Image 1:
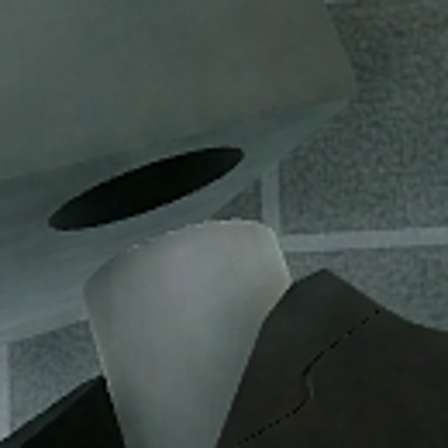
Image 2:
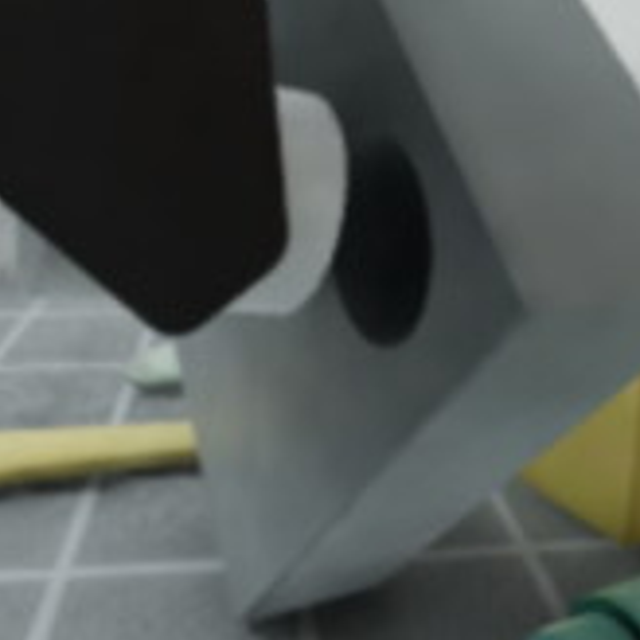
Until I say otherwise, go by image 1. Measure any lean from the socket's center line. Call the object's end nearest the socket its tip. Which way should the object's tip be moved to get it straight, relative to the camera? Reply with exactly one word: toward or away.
toward
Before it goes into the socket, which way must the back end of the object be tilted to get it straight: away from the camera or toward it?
The back end must be tilted 10° away from the camera.
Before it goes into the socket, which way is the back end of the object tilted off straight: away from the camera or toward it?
The back end is tilted 10° toward the camera.
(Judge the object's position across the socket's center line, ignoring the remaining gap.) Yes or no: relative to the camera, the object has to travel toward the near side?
No
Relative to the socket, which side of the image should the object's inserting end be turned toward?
Left
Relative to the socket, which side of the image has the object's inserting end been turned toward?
Right
